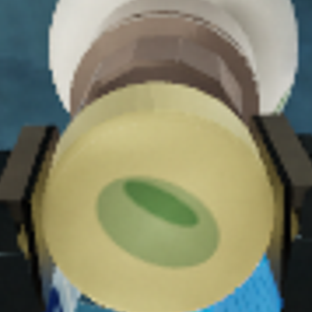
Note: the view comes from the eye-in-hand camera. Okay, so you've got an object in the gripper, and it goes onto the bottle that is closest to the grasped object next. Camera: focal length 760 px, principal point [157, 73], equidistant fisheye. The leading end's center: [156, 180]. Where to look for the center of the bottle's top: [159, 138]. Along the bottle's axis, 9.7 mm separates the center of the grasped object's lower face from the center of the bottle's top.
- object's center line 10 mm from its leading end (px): [157, 203]
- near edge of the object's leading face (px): [171, 81]
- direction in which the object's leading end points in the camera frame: [-0.02, -0.27, 0.96]
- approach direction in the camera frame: [0.08, -0.37, 0.93]
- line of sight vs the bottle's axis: 27.0°
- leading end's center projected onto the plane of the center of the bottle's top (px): [159, 157]
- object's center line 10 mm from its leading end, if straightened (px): [151, 208]
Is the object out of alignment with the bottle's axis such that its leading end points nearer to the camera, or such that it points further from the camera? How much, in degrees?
6.6° further
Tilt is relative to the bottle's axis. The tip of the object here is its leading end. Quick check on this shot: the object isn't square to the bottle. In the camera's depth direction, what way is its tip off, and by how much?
Away from the camera, 6.6°
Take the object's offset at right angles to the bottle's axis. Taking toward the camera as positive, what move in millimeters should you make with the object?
4 mm
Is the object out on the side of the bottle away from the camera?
Yes
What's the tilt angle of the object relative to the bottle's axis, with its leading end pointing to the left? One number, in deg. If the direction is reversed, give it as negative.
4.8
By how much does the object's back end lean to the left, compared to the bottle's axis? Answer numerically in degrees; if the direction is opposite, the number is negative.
-4.8
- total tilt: 8.1°
